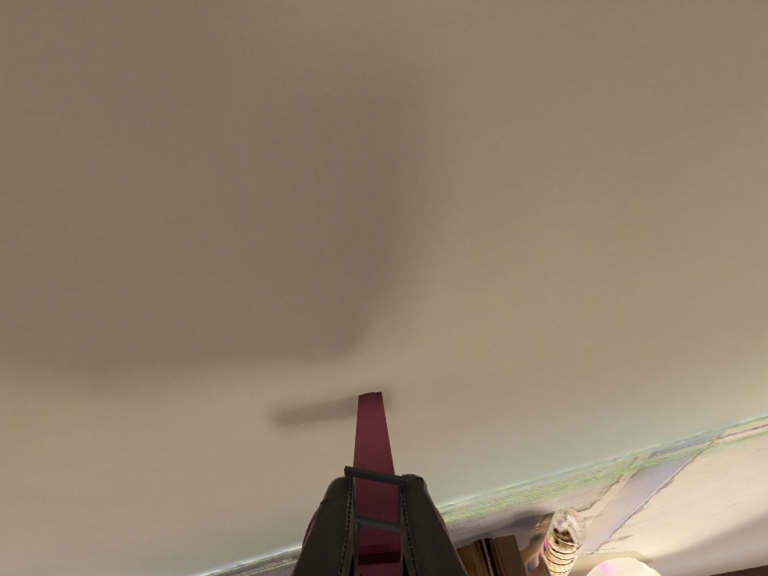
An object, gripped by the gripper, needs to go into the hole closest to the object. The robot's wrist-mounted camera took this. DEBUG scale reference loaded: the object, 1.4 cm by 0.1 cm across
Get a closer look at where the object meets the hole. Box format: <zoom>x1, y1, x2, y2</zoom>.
<zoom>280, 416, 440, 576</zoom>
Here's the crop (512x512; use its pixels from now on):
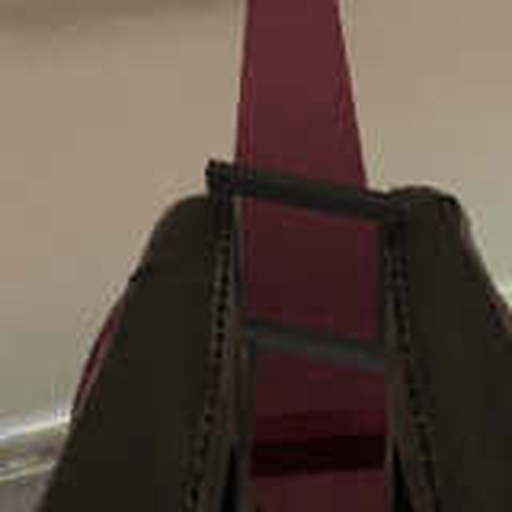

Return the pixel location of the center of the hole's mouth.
[310, 442]

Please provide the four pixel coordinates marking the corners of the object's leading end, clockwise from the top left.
[222, 325], [404, 364], [402, 377], [219, 338]

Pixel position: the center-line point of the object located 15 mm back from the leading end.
[307, 221]

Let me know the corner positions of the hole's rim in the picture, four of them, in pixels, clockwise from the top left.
[208, 418], [408, 404], [414, 466], [208, 481]

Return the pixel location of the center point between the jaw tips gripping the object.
[309, 252]

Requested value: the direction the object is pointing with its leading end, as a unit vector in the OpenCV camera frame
[0.01, 0.88, 0.47]

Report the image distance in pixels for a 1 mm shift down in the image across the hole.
13.8

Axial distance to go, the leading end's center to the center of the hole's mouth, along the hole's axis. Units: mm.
Hard to tell when looking along the axis: roughly 12 to 26 mm. A look from the side would help.

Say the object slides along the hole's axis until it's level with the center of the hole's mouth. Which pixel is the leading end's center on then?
[311, 416]

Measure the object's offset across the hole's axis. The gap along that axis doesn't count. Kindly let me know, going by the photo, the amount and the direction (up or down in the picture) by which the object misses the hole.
Up, 1.9 mm

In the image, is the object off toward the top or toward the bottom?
Top

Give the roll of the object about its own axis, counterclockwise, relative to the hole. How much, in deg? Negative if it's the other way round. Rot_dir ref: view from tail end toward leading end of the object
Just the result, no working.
-16

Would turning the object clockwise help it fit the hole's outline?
No.

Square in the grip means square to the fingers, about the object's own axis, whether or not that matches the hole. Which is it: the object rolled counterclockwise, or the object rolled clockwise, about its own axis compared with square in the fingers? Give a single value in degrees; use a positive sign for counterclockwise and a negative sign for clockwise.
-14

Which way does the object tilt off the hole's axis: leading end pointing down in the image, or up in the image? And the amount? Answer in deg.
Down, 18 degrees

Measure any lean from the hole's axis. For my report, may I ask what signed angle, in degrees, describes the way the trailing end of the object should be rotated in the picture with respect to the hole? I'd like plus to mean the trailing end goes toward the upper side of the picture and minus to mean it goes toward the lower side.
-18°

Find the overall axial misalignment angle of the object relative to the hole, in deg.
18 degrees
